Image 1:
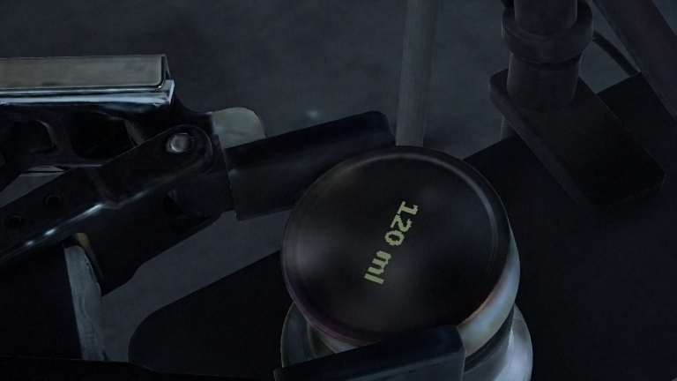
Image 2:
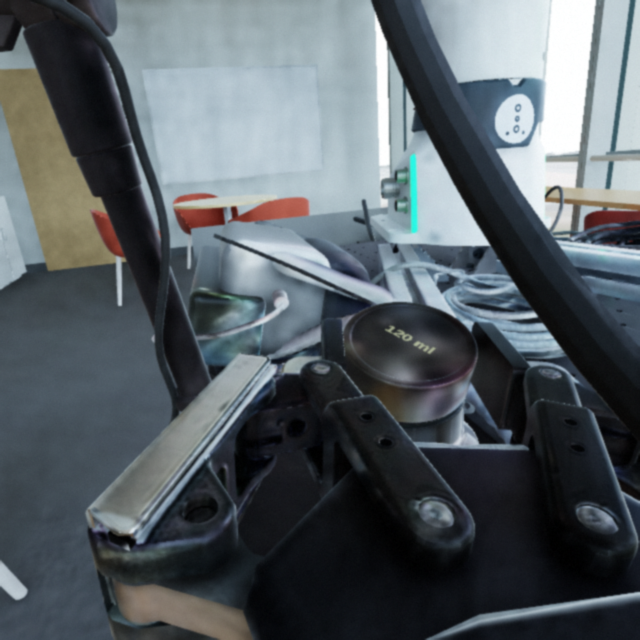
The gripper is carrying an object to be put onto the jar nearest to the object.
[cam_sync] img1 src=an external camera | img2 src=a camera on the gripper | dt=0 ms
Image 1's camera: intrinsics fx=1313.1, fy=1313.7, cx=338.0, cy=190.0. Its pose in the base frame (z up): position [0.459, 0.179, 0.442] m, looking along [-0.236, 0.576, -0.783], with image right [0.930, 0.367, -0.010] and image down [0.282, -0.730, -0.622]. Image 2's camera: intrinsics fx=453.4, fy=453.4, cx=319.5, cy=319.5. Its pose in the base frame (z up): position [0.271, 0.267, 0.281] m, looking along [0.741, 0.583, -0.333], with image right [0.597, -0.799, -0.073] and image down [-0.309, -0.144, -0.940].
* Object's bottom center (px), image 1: [408, 273]
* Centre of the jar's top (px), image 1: [410, 294]
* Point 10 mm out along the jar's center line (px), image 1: [411, 269]
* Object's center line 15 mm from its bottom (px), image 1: [393, 245]
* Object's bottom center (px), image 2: [403, 373]
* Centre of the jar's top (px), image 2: [402, 393]
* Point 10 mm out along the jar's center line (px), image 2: [402, 369]
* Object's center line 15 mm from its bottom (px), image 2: [409, 342]
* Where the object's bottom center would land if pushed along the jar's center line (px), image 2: [403, 394]
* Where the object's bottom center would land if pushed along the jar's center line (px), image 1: [406, 296]
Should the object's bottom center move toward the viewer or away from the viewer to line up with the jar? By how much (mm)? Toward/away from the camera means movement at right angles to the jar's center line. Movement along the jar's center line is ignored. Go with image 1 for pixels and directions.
Away, 0.4 mm
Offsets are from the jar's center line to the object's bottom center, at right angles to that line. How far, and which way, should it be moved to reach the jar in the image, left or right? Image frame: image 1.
0.7 mm right
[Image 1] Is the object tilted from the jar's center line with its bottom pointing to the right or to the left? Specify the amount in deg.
Right, 13°
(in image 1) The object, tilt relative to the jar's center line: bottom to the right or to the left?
Right
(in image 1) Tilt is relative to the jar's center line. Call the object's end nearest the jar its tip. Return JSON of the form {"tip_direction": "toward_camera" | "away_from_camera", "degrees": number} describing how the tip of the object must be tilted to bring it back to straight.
{"tip_direction": "toward_camera", "degrees": 11}
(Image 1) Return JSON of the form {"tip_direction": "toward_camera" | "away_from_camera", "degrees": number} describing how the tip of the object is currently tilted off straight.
{"tip_direction": "away_from_camera", "degrees": 11}
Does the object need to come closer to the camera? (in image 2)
No.
